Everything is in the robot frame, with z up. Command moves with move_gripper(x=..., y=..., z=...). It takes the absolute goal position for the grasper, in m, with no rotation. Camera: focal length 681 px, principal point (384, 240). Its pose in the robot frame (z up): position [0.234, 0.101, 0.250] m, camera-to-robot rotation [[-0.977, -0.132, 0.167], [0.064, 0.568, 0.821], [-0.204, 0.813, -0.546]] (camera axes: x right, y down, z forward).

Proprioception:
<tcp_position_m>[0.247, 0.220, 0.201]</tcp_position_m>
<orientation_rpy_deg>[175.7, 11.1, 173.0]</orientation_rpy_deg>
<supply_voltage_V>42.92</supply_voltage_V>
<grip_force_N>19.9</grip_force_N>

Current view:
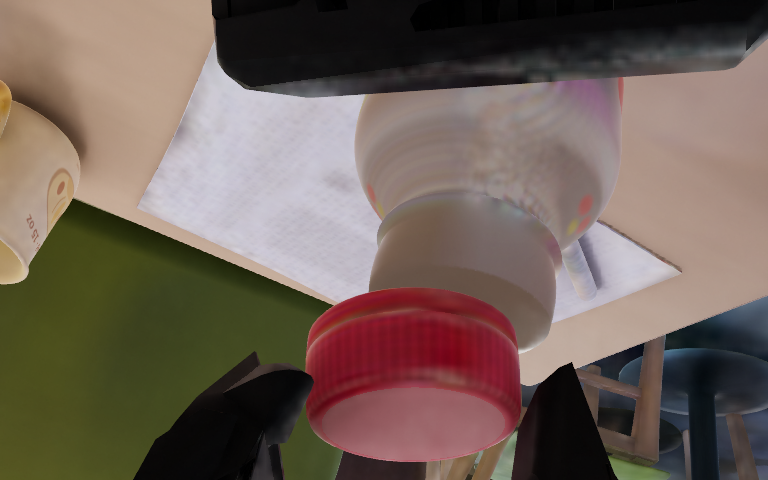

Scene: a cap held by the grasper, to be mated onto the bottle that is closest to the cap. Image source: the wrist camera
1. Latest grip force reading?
19.9 N
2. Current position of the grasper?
[0.247, 0.220, 0.201]
